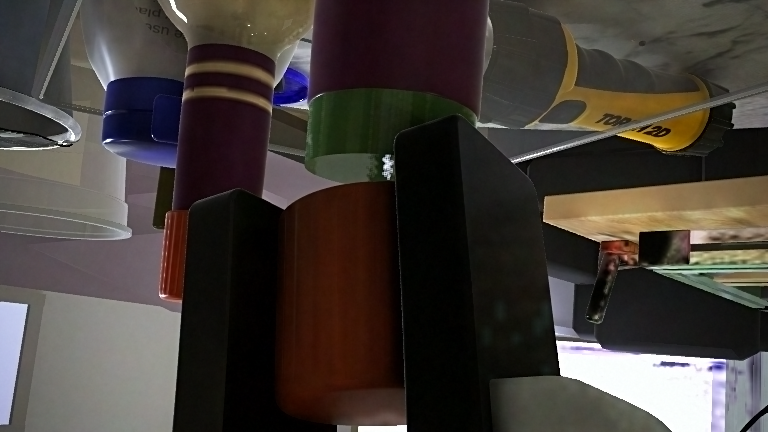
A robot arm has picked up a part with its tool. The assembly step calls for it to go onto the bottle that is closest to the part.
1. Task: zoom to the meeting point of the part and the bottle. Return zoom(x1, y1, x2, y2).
zoom(190, 2, 620, 432)
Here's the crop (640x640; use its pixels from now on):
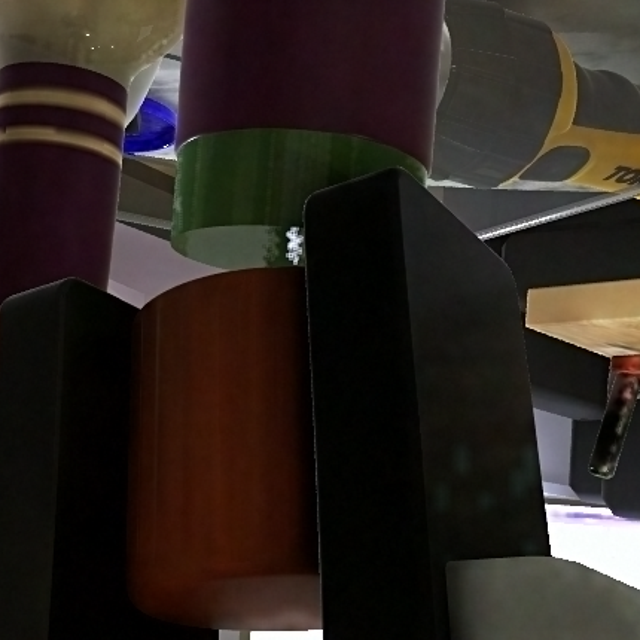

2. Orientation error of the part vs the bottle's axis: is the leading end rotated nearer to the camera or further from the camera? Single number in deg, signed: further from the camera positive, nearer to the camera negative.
+15

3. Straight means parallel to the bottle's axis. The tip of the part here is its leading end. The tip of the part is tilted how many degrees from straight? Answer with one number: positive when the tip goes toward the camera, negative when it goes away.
-15°

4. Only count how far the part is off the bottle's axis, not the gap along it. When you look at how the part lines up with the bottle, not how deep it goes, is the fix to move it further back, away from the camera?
Yes

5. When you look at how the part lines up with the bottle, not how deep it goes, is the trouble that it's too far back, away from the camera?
No
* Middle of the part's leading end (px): (281, 330)
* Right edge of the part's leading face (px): (430, 329)
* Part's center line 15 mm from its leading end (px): (286, 513)
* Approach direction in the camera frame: [0.08, -0.98, 0.16]
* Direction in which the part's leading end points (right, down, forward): [-0.03, -0.91, 0.41]
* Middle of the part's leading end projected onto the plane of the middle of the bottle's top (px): (288, 252)
